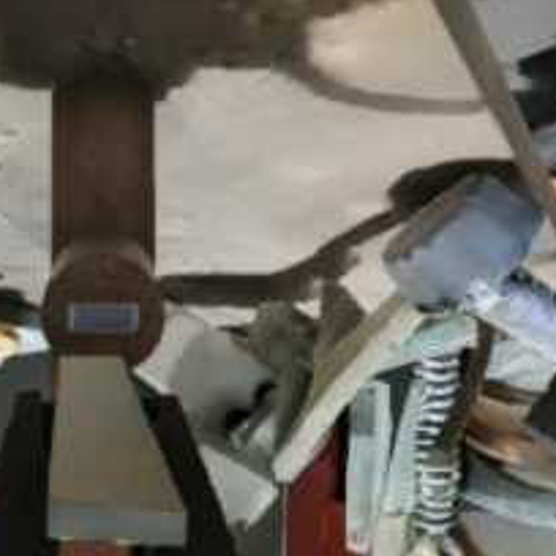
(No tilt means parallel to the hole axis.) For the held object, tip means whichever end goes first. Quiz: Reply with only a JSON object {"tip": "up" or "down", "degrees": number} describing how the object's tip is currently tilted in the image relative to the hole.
{"tip": "down", "degrees": 2}

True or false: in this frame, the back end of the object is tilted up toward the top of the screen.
True

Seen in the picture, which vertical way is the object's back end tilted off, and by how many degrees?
Up, 2°

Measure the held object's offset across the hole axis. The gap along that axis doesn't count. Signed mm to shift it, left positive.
-1.9 mm

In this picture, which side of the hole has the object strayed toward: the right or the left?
It has strayed toward the left.

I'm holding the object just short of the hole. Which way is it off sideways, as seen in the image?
Left.

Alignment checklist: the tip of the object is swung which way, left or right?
left

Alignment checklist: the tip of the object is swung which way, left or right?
left

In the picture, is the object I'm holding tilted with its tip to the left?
Yes
